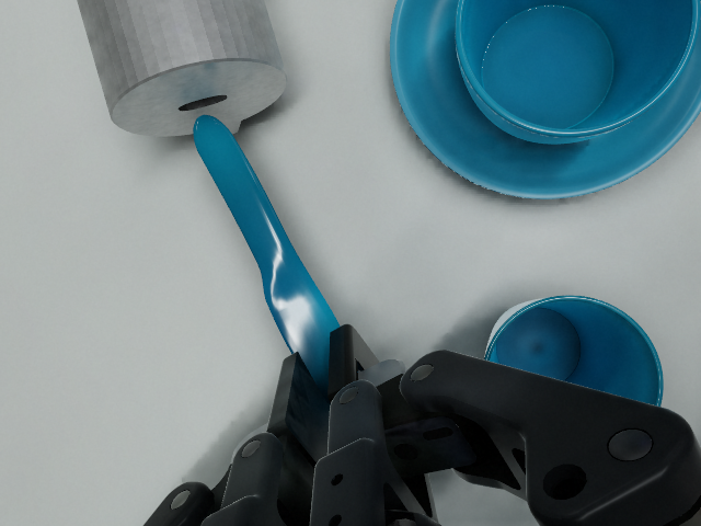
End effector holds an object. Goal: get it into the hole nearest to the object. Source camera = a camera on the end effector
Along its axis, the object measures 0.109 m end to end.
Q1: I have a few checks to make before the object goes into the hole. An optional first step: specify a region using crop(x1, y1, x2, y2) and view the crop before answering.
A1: crop(50, 10, 280, 240)
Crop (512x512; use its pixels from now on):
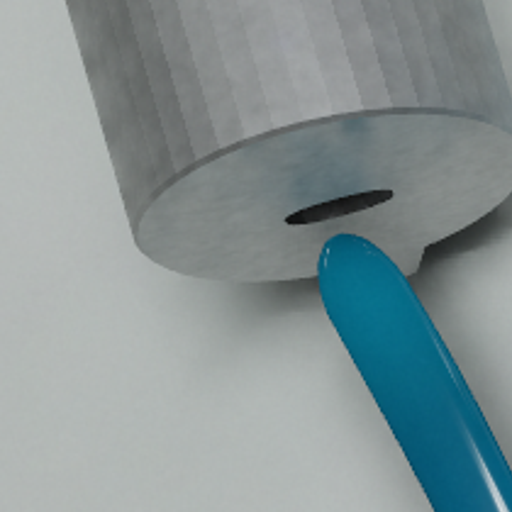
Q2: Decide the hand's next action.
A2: Tilt the object's back end 11.6 degrees left, pivoting on its leading end. Shift the object 2 mm right and 5 mm towards the camera. Then slide it straight in.
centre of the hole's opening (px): (339, 207)
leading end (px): (335, 238)
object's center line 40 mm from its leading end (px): (474, 497)
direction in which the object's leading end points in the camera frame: [-0.47, -0.88, 0.01]
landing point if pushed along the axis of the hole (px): (330, 222)
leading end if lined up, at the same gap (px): (344, 223)
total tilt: 11.6 degrees
